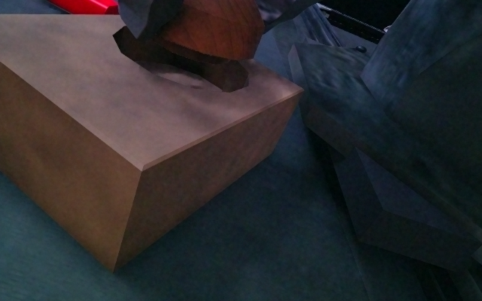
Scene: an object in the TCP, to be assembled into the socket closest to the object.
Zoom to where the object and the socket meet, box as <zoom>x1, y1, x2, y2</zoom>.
<zoom>50, 0, 350, 300</zoom>
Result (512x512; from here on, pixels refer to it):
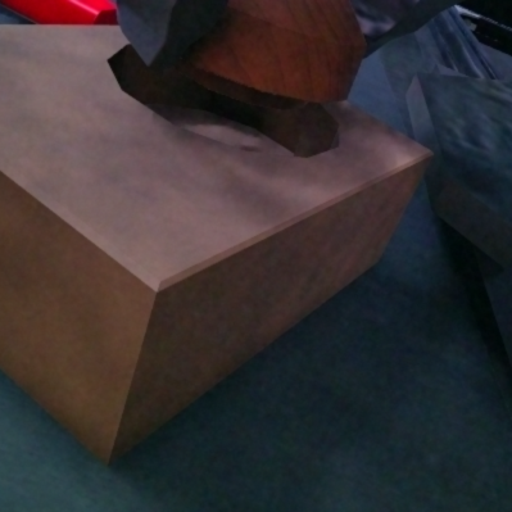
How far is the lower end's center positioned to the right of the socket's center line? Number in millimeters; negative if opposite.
0
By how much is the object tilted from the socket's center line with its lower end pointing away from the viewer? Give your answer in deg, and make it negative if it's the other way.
-4
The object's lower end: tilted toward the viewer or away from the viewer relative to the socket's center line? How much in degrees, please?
Toward, 4°
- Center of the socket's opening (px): (232, 94)
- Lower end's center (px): (237, 79)
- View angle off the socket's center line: 70°
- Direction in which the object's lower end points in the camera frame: [-0.35, 0.82, 0.45]
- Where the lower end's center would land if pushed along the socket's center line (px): (232, 96)
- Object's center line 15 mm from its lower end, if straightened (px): (259, 6)
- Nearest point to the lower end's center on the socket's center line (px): (237, 77)
